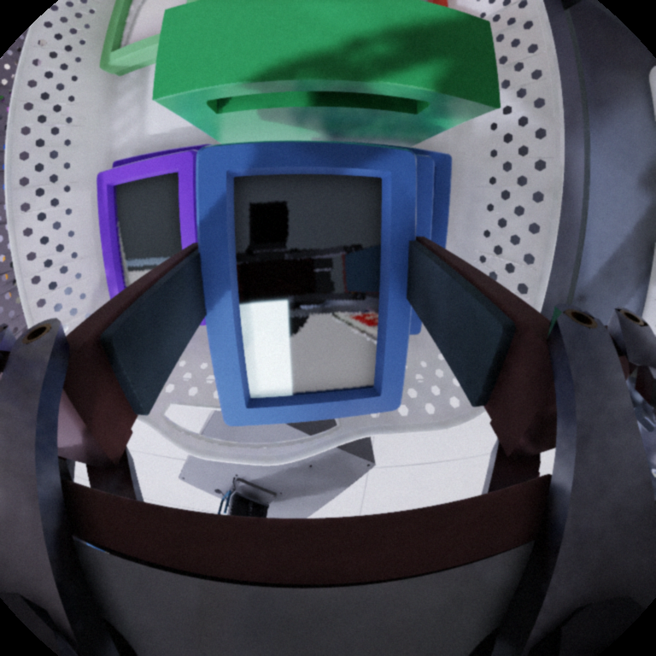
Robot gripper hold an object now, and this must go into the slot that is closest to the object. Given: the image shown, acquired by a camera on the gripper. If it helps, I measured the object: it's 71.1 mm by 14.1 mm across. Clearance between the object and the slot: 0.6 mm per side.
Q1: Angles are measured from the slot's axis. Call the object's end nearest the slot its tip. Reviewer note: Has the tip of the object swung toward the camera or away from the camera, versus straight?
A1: The tip has swung 4° away from the camera.

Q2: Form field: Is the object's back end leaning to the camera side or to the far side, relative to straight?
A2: The back end leans 4° to the camera side.

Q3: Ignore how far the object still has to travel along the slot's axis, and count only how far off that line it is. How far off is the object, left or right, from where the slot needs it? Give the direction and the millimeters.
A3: 3.3 mm left

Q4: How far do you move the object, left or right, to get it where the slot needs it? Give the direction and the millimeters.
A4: 3.3 mm right

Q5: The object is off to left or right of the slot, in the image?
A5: Left
